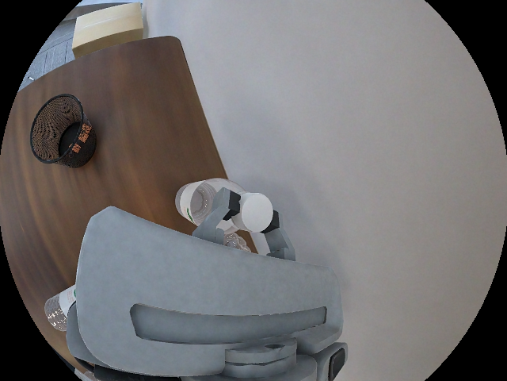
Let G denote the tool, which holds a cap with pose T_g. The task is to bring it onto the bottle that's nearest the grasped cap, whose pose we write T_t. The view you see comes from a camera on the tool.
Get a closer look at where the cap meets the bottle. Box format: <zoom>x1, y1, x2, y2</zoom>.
<zoom>190, 170, 290, 270</zoom>
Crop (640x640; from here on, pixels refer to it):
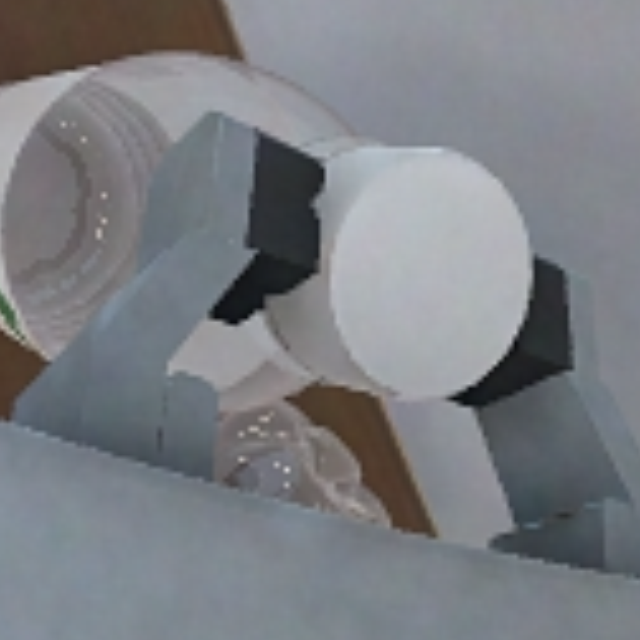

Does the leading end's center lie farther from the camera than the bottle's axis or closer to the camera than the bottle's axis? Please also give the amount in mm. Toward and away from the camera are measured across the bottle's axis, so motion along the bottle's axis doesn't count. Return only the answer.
Farther, 0.7 mm

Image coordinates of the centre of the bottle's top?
x=349, y=261

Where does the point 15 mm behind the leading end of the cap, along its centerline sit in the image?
x=422, y=275

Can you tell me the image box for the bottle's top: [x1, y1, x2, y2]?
[237, 139, 450, 382]

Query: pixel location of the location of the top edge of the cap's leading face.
x=377, y=149

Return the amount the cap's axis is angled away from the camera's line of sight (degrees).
31°

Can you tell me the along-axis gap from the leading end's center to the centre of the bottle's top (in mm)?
1.3 mm

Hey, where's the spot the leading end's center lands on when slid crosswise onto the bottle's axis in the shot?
x=354, y=262

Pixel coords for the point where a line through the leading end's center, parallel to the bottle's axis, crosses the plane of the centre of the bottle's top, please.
x=353, y=265

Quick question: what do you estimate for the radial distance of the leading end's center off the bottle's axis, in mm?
0.8 mm
